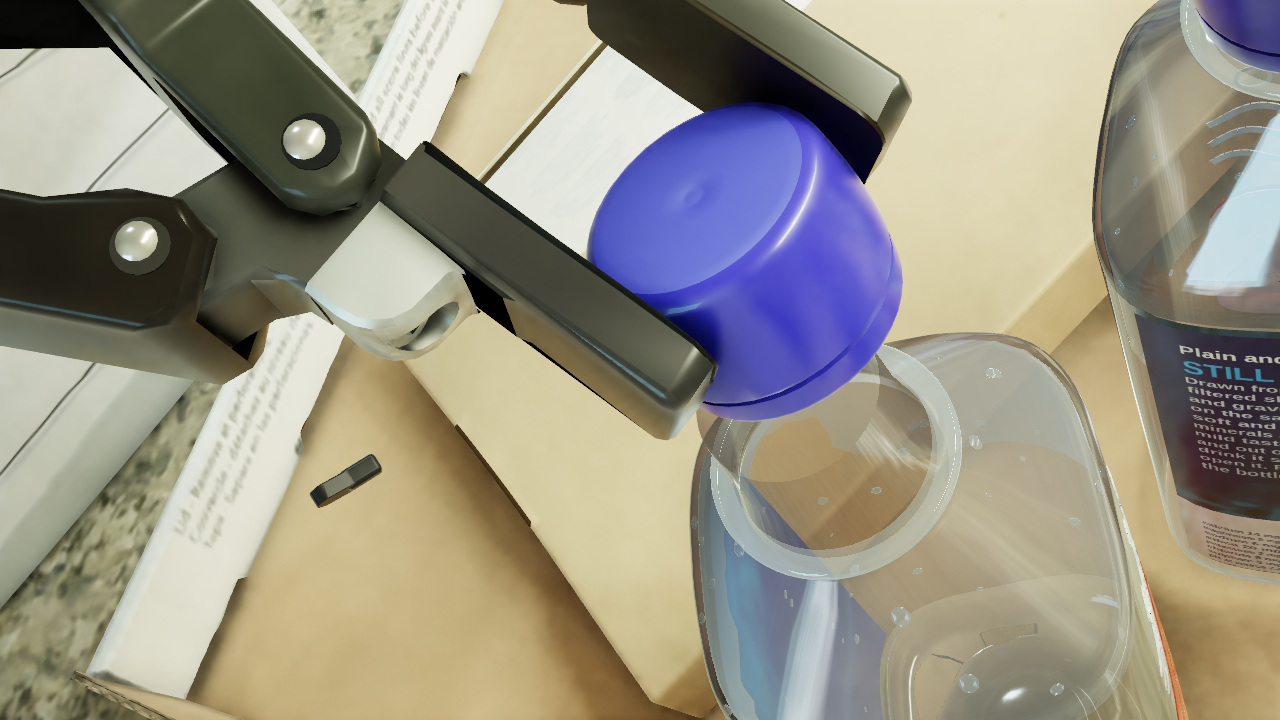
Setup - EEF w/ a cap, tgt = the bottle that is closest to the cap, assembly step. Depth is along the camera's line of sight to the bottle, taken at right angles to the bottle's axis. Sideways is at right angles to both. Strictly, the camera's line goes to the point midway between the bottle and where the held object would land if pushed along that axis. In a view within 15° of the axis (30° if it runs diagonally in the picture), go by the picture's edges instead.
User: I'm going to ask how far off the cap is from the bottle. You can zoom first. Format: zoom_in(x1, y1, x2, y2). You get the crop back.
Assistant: zoom_in(610, 140, 1070, 600)
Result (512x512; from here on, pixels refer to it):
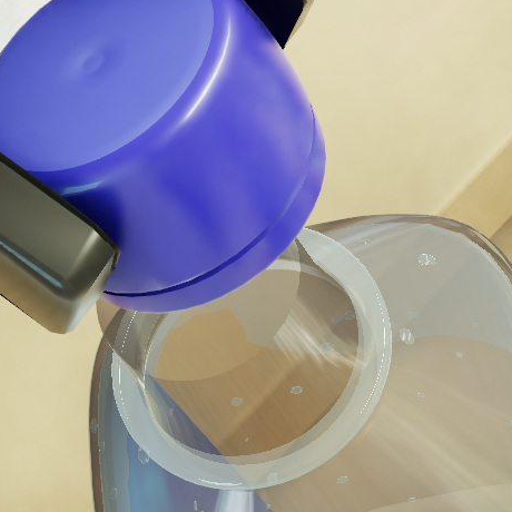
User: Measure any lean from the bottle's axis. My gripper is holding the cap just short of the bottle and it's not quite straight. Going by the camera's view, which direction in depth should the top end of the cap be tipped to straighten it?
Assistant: Toward the camera
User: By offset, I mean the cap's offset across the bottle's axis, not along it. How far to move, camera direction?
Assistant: 3.5 mm toward the camera.
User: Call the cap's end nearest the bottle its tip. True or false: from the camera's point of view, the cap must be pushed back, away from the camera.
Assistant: False
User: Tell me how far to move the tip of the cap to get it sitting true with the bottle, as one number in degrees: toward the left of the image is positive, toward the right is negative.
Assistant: 3°
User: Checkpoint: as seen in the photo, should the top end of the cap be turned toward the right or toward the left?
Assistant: right
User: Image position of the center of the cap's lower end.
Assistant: (197, 197)
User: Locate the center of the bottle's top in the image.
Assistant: (194, 280)
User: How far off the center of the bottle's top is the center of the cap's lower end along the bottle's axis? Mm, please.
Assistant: 7.2 mm
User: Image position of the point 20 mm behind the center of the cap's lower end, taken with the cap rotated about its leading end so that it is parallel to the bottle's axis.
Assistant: (128, 94)
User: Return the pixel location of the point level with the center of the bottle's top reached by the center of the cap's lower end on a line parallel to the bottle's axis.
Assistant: (218, 230)
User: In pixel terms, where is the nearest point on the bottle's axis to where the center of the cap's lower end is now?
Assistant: (172, 249)
